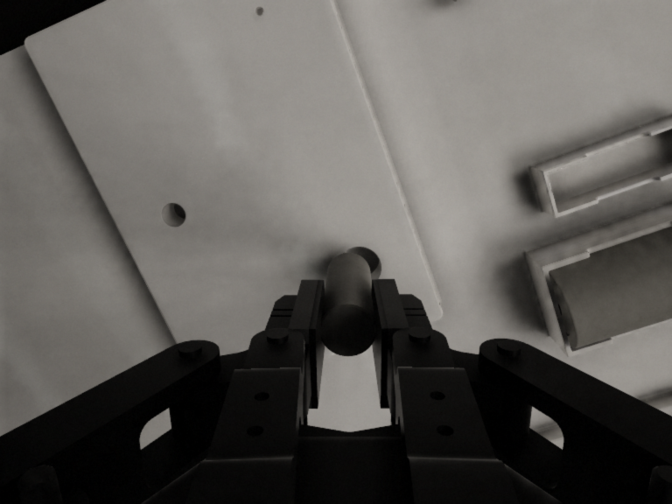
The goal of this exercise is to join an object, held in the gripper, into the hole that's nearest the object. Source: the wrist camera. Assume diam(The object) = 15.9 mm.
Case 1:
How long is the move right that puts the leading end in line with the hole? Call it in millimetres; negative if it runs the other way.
4

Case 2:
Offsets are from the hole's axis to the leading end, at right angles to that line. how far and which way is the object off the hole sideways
4 mm left

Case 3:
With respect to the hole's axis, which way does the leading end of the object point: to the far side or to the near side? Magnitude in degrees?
Near side, 0.8°
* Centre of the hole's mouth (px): [359, 268]
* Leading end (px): [348, 272]
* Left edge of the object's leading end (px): [327, 272]
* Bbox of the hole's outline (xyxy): [337, 247, 381, 288]
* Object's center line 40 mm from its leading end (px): [348, 317]
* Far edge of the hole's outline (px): [358, 289]
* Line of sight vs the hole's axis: 18.0°
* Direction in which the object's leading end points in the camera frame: [0.03, -0.29, 0.96]
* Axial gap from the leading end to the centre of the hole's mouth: 6 mm
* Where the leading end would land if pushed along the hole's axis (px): [349, 267]
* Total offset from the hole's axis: 4 mm
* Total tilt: 1.0°
